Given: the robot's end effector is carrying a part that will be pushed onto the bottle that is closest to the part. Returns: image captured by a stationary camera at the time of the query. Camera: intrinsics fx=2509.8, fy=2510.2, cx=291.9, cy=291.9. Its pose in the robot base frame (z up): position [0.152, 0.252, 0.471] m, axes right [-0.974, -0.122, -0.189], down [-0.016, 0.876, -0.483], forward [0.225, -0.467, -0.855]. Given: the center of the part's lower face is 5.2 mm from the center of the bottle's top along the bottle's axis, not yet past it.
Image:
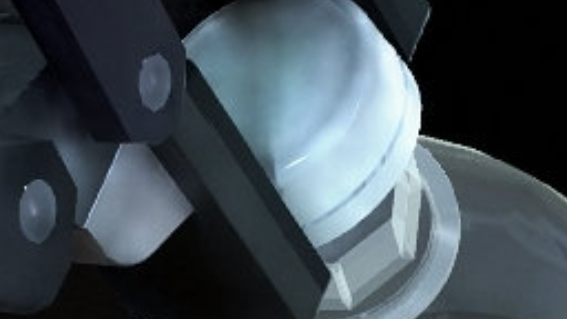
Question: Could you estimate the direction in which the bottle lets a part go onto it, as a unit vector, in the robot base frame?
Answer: [0.00, 0.00, -1.00]

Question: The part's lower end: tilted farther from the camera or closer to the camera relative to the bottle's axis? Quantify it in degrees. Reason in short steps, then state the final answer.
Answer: Lower end at (302, 150)
10 mm back along its center line: (258, 91)
If it were straight, that would be at (284, 98)
The difference has a component of 17.2 px farther from the camera
At about 8.07 px/mm, that's 17.2 / 8.07 = 2.1 mm
Its upper end leans asin(2.1 / 10) = 12° that way, so its lower end points closer to the camera
Answer: Closer, 12 degrees

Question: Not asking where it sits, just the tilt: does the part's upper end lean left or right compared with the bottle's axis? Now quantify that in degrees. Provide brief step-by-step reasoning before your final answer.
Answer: Lower end at (302, 150)
10 mm back along its center line: (258, 91)
If it were straight, that would be at (284, 98)
The difference has a component of 22.2 px left
At about 9.89 px/mm, that's 22.2 / 9.89 = 2.2 mm
Its upper end leans asin(2.2 / 10) = 13° that way, so its lower end points right
Answer: Left, 13 degrees

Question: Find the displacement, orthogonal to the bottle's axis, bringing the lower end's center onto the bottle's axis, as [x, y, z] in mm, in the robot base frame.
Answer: [0.3, 1.1, 0.0]

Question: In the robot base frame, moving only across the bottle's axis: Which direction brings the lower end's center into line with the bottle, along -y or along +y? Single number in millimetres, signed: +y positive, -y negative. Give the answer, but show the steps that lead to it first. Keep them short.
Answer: Move right ≈ -0.7 mm, along [-0.92, -0.40, 0.00]
Move farther from the camera ≈ -0.9 mm, along [0.40, -0.92, 0.00]
y: -0.7 × -0.4 + -0.9 × -0.92 = 1.1 mm
Answer: 1.1

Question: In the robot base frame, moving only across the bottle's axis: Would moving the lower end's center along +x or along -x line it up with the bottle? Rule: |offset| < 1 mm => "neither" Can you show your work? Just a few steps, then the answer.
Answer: Move right ≈ -0.7 mm, along [-0.92, -0.40, 0.00]
Move farther from the camera ≈ -0.9 mm, along [0.40, -0.92, 0.00]
x: -0.7 × -0.92 + -0.9 × 0.4 = 0.3 mm
Answer: neither

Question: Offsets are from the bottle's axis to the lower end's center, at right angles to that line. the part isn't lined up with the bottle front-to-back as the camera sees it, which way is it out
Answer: back, away from the camera

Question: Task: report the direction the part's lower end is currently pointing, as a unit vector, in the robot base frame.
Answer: [-0.29, 0.11, -0.95]

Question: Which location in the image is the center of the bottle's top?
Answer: (307, 185)

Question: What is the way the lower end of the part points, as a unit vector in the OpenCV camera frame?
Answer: [0.45, 0.56, 0.70]

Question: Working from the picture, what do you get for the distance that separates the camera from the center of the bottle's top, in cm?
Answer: 26.6 cm

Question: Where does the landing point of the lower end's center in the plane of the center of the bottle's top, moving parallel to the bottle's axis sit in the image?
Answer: (311, 176)

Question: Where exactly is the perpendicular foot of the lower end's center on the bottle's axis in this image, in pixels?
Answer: (298, 159)
